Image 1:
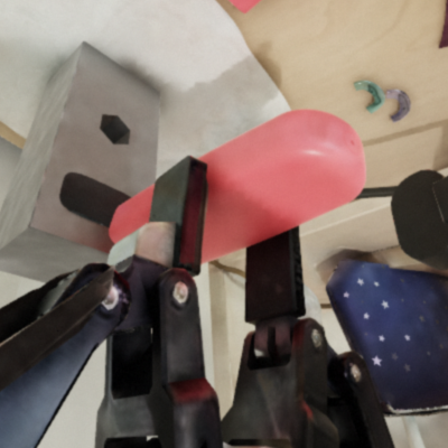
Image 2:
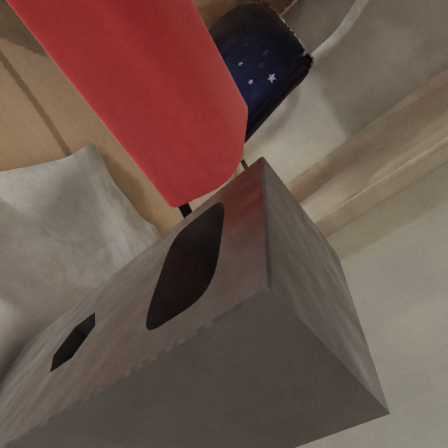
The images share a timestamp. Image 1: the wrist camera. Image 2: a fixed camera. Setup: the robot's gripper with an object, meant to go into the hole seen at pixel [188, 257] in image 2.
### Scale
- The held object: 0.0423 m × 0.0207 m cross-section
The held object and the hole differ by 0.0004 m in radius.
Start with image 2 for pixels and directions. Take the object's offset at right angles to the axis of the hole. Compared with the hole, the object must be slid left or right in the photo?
Left

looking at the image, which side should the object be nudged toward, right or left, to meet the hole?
left

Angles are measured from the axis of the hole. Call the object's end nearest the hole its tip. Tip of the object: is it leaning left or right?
Left.

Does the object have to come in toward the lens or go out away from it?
in

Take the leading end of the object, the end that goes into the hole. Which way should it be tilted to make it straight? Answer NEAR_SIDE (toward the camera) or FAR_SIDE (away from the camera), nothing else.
NEAR_SIDE

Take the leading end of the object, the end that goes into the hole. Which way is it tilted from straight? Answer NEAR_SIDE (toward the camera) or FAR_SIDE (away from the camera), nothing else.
FAR_SIDE

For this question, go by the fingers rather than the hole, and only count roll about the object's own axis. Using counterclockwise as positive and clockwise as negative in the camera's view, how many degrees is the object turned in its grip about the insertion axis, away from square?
-4°

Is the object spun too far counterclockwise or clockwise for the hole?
Clockwise
